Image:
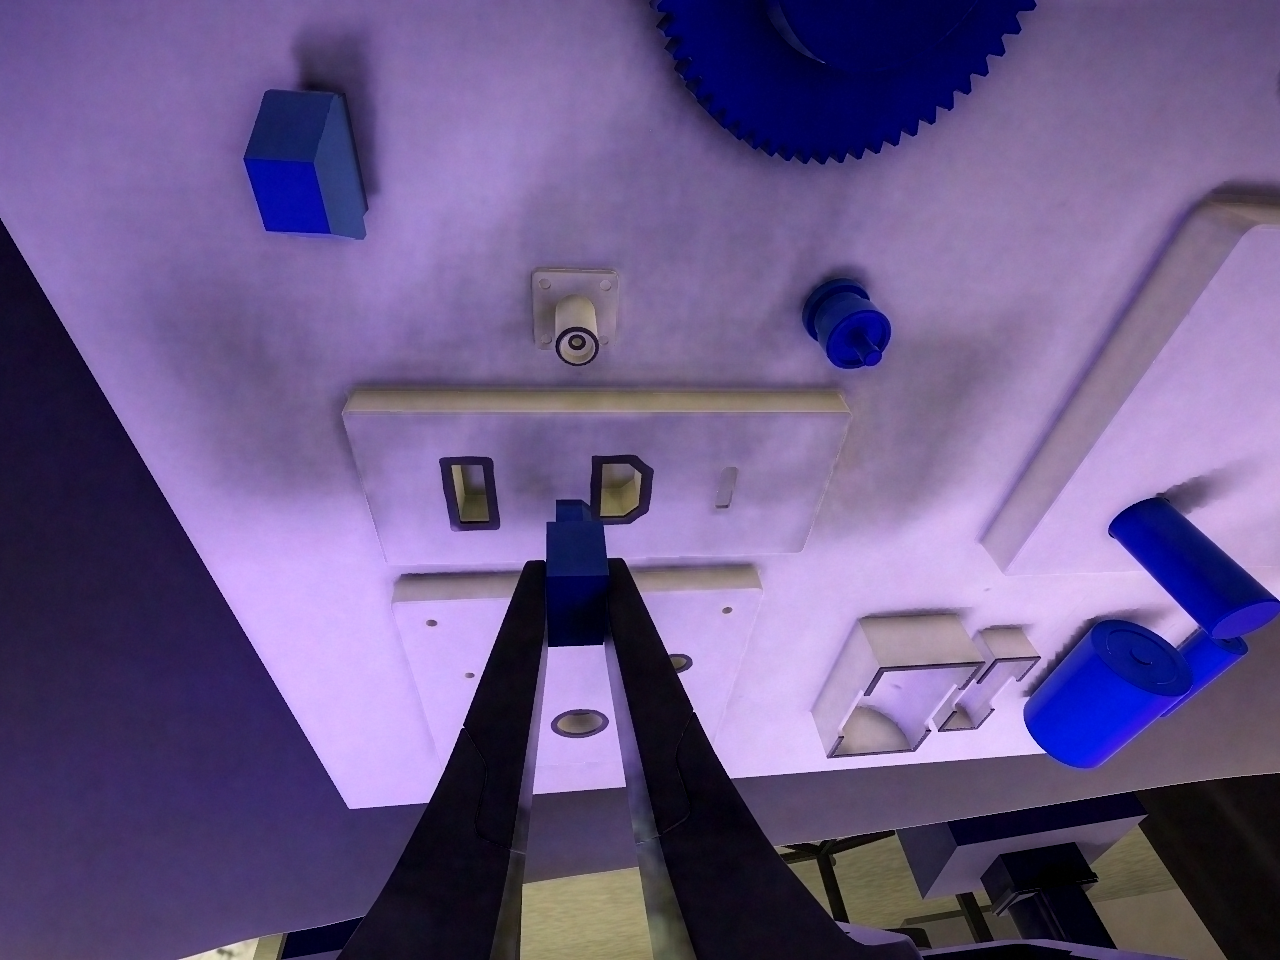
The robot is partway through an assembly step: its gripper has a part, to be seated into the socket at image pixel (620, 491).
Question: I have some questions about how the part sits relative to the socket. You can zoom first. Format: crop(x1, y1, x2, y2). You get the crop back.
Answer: crop(470, 430, 700, 660)
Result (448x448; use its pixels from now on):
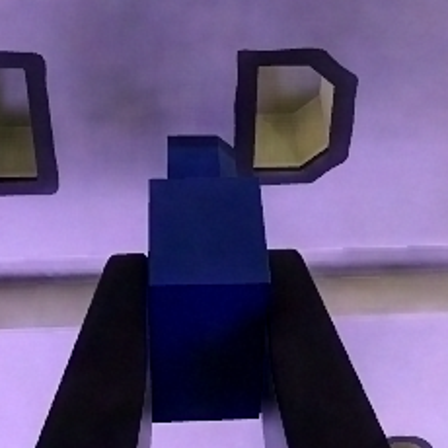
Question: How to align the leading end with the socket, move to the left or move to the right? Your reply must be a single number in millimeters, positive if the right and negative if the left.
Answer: 12.5
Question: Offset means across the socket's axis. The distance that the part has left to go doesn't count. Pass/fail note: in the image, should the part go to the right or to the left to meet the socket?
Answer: To the right
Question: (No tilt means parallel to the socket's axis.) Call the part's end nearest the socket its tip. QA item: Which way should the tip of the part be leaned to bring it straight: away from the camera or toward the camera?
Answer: The tip should be leaned 5° toward the camera.
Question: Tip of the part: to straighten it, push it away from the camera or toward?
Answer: Toward
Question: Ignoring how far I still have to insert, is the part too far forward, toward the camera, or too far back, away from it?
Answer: It's too far forward.
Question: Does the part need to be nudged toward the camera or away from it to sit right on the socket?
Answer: Away from it
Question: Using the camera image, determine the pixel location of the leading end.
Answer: (199, 188)
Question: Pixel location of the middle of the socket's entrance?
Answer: (294, 120)
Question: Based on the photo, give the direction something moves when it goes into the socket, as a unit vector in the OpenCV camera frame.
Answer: [-0.11, -0.65, 0.75]
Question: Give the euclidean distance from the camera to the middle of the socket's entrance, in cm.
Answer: 15.2 cm
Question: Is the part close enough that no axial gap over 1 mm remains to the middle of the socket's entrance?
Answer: no
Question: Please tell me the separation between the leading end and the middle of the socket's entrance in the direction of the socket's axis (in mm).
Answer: 11.7 mm
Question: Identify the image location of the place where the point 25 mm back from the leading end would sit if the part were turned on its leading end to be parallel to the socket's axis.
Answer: (205, 356)
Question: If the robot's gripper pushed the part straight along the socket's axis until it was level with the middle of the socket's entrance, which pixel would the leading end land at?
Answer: (197, 124)
